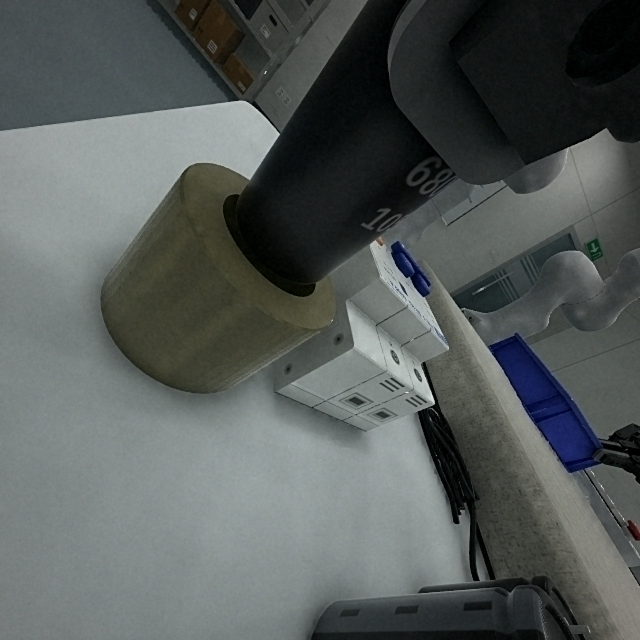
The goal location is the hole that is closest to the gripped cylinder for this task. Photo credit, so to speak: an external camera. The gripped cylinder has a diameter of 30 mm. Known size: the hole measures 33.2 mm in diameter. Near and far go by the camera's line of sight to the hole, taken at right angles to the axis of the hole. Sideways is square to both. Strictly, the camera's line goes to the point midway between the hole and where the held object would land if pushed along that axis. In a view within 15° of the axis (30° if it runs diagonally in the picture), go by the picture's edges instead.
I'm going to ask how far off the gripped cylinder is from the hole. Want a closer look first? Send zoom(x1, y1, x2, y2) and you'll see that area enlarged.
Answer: zoom(190, 80, 480, 370)
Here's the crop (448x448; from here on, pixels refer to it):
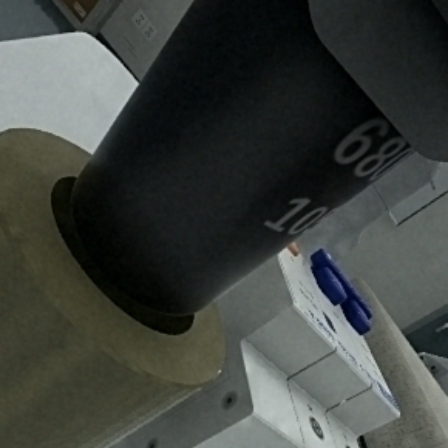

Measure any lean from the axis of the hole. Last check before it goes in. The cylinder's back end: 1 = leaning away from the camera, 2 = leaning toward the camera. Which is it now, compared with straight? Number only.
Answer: 2

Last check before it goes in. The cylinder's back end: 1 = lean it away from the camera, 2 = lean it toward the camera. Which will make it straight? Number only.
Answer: 1
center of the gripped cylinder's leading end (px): (149, 241)
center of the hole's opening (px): (131, 255)
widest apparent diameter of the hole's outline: 198 px
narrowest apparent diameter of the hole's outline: 79 px
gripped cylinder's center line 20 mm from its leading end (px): (226, 161)
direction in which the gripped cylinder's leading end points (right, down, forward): [-0.63, 0.38, 0.68]
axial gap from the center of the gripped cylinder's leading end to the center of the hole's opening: 4.3 mm
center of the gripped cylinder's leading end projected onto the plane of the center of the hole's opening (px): (132, 256)
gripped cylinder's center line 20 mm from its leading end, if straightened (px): (239, 160)
